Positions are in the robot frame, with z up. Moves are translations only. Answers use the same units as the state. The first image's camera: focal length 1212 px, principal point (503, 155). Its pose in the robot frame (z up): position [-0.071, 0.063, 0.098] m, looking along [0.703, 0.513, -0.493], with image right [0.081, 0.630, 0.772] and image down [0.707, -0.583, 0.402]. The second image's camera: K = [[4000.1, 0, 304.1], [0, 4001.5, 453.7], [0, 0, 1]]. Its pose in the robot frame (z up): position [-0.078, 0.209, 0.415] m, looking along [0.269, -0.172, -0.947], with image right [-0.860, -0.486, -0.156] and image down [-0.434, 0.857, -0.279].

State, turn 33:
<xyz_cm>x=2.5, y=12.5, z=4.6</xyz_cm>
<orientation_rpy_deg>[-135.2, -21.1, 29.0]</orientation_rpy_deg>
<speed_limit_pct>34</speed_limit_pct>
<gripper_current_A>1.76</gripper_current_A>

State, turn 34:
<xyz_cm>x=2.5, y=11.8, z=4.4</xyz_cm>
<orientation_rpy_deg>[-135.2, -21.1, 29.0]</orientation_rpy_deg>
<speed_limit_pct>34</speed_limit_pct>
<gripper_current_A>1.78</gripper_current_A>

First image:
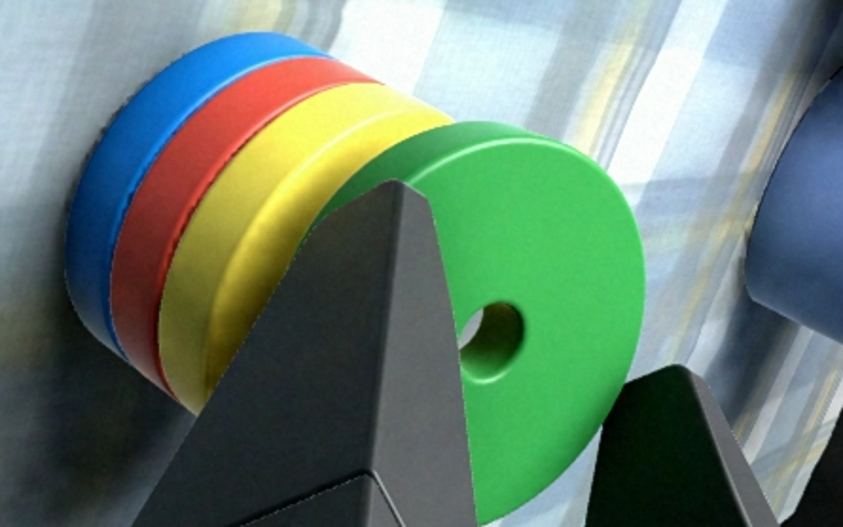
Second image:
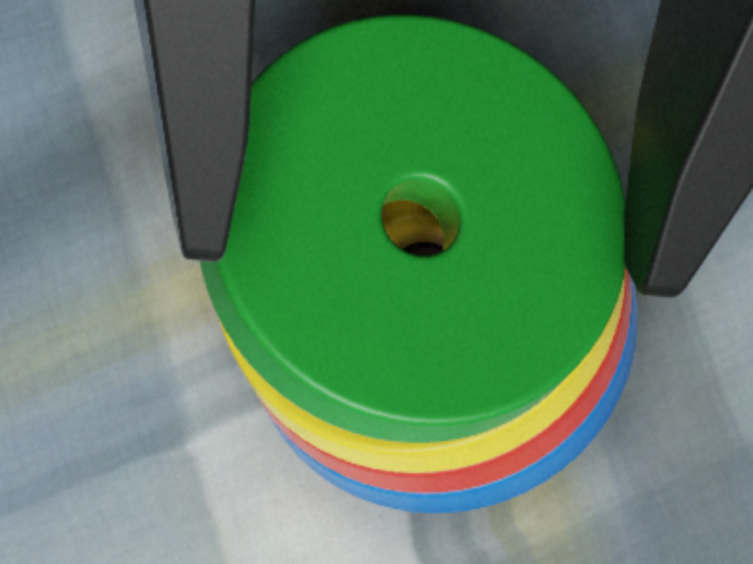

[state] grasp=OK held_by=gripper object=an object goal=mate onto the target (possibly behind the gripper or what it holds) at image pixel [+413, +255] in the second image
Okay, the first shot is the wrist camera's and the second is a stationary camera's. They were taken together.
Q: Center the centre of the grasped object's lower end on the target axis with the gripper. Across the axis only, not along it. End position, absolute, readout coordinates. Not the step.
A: x=2.7, y=11.6, z=4.4

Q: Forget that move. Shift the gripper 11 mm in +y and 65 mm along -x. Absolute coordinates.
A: x=-4.0, y=12.9, z=4.4

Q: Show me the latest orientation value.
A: [-135.2, -21.1, 29.0]
